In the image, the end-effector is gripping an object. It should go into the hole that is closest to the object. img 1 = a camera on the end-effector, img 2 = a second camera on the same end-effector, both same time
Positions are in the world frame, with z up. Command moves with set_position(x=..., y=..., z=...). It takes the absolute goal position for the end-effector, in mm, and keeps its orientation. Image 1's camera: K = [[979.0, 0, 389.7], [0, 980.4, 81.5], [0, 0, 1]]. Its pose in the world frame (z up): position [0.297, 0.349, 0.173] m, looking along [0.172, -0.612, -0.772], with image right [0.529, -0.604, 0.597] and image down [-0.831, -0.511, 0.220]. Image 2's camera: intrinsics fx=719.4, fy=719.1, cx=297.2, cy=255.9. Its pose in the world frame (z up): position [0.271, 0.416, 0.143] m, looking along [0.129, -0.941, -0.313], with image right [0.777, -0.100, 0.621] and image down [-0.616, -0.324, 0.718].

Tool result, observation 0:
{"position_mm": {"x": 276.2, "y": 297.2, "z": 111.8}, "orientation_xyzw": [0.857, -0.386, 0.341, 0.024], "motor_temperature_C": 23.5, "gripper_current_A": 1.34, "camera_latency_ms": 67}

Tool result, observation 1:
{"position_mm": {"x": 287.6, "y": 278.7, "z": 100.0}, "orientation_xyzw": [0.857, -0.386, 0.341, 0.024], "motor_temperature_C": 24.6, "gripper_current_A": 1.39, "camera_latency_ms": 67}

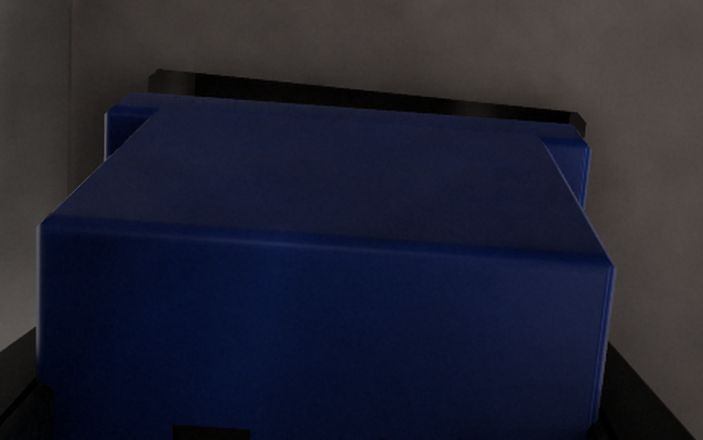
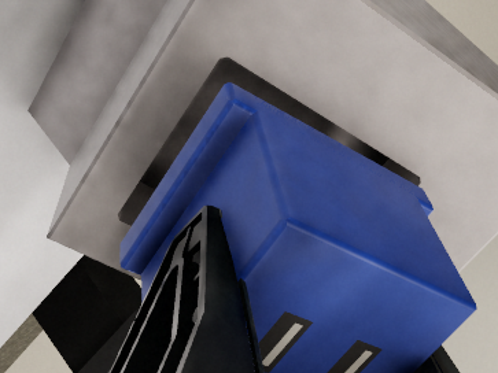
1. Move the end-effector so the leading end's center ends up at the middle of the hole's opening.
set_position(x=290.3, y=273.5, z=93.8)
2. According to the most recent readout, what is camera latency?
67 ms
